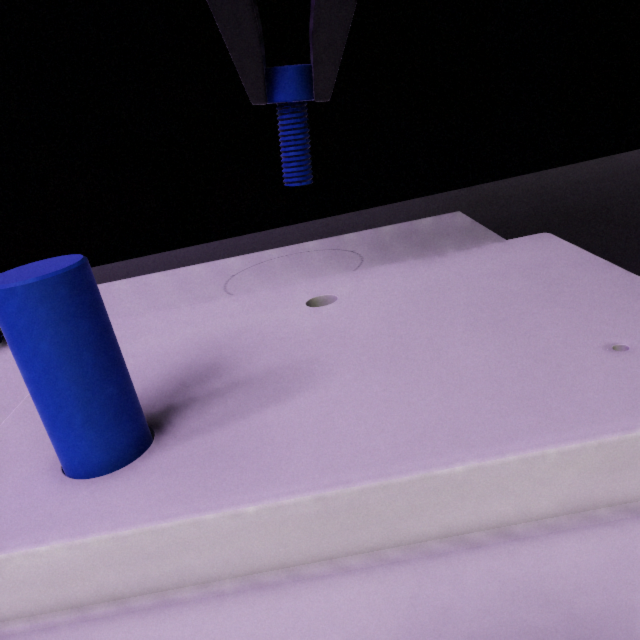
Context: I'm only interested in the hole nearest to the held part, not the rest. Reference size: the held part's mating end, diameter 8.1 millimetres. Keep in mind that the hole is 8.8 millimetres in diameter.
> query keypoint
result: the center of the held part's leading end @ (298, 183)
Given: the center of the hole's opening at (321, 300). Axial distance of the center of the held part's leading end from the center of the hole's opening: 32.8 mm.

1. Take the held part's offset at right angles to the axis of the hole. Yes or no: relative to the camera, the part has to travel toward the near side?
Yes
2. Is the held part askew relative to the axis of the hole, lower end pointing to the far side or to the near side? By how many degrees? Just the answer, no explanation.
1 deg to the far side
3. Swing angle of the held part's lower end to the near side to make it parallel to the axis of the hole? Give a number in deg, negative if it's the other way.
1
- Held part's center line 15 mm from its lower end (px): (293, 124)
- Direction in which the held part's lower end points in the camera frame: [0.07, 0.93, 0.37]
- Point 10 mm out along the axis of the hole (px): (314, 267)
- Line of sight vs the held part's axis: 82 deg
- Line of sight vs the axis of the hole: 71 deg
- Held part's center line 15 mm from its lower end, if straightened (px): (286, 125)
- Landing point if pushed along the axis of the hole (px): (321, 297)
